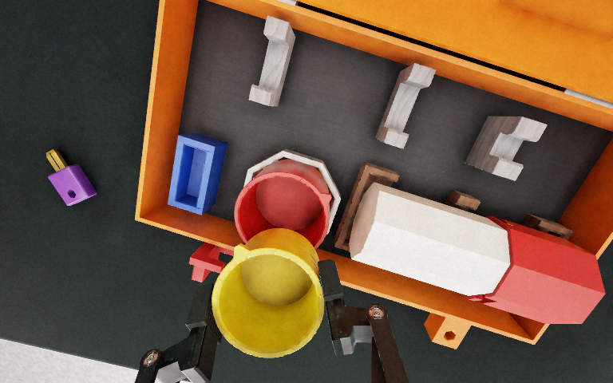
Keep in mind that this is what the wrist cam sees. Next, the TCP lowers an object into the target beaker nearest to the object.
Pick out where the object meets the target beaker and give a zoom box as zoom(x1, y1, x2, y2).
zoom(90, 93, 380, 383)
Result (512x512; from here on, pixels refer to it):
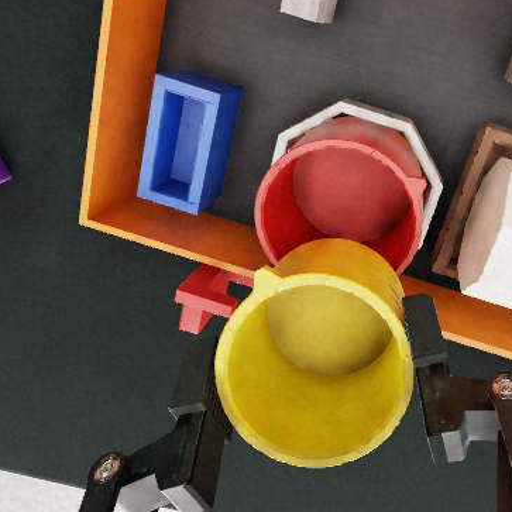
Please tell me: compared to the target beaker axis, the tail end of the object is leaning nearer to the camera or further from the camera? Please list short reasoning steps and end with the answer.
If it were straight, the object would be seen about 34° from end-on
It's seen about 20° from end-on
Its tail end leans 34 - 20 = 14° nearer to the camera, so its leading end points further from the camera
Answer: nearer
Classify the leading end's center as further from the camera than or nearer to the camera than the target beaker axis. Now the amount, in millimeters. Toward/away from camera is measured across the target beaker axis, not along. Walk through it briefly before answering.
Leading end at (333, 309), target beaker at (337, 222)
Gap along the axis ≈ 7.4 mm
Pushed straight in, it lands at (337, 297)
Its miss has a component of 70.7 px further from the camera
Scale that way ≈ 2.65 px/mm
Offset = 70.7 / 2.65 = 26.7 mm
Answer: further, 26.7 mm
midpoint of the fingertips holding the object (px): (317, 351)
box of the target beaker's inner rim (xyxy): [261, 147, 414, 291]
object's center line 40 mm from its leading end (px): (316, 366)
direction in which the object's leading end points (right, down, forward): [0.00, -0.06, 1.00]
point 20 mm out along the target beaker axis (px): (325, 248)
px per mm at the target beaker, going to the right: 3.0
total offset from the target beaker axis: 28.1 mm
